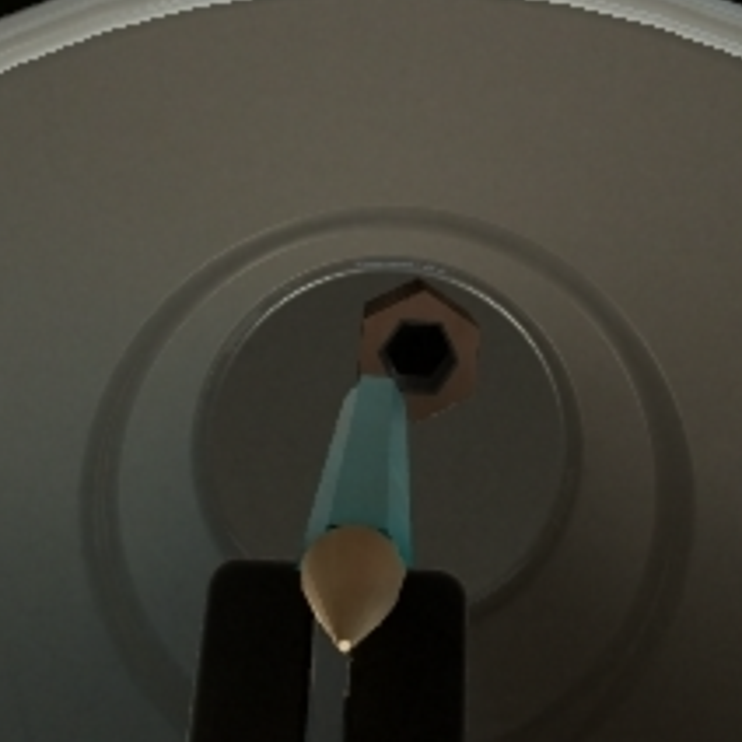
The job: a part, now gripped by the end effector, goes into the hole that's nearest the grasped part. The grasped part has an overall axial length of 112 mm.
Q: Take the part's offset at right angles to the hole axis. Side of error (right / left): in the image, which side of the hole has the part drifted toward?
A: Left
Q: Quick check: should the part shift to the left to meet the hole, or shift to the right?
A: It should shift to the right.
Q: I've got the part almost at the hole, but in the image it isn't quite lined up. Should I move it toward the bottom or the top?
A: top
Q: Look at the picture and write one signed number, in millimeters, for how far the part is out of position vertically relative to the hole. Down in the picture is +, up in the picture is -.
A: +3 mm
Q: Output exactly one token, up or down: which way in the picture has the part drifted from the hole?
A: down
